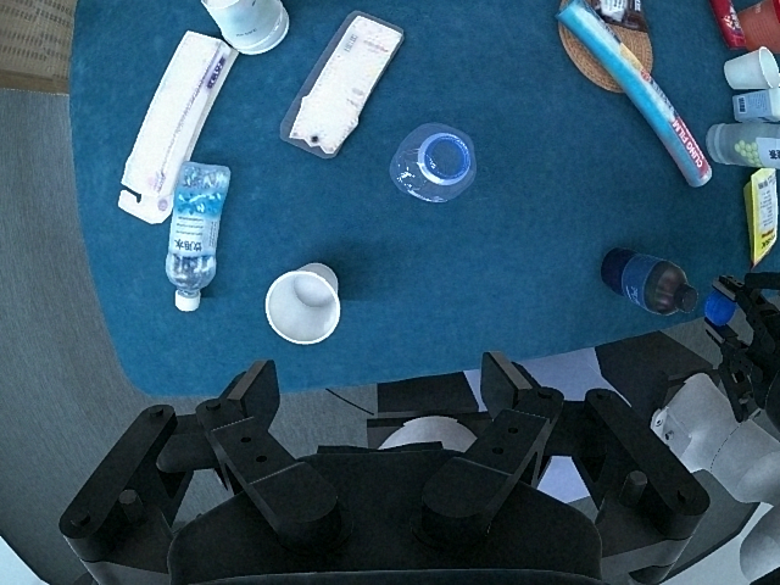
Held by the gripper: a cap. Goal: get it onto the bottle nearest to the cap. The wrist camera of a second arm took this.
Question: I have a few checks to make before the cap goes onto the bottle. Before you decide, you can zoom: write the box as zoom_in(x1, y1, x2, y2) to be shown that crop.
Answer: zoom_in(650, 220, 780, 350)
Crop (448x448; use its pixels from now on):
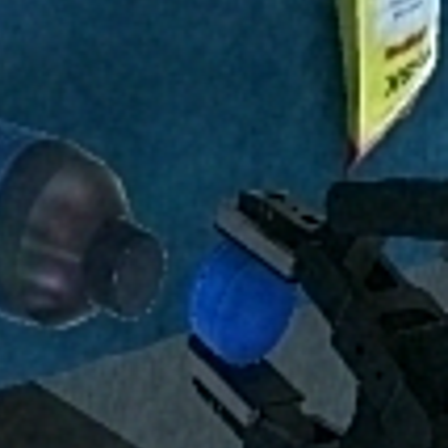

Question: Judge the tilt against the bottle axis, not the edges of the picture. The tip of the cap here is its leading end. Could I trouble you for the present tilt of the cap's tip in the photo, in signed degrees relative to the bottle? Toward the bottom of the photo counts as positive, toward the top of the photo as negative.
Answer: -11°

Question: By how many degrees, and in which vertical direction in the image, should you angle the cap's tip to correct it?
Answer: 11° down

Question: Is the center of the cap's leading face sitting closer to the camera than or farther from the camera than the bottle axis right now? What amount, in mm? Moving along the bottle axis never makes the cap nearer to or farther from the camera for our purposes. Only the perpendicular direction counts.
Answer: Unclear from this view: probably between 10.0 mm closer and 0.0 mm. I'd look again from closer, or from another side.

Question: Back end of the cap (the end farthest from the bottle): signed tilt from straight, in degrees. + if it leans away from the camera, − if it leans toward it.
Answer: -9°

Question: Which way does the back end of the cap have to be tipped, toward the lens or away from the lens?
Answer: Away from the lens

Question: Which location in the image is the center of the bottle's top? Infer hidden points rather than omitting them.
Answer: (141, 277)

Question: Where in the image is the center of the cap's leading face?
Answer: (232, 288)

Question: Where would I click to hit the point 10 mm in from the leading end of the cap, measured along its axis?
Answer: (251, 304)

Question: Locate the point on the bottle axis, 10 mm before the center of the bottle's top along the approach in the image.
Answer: (163, 287)

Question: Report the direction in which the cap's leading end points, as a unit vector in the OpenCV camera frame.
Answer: [0.17, -0.42, 0.89]

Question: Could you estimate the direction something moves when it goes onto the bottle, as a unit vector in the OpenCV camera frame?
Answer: [-0.04, -0.29, 0.96]

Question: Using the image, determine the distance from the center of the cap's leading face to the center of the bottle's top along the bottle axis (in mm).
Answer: 38.9

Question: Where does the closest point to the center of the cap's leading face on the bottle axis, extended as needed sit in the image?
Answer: (230, 320)

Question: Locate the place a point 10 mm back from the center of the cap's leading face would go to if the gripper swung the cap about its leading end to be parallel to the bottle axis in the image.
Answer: (257, 299)

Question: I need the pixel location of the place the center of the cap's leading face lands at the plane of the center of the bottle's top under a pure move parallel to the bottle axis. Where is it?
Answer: (142, 246)
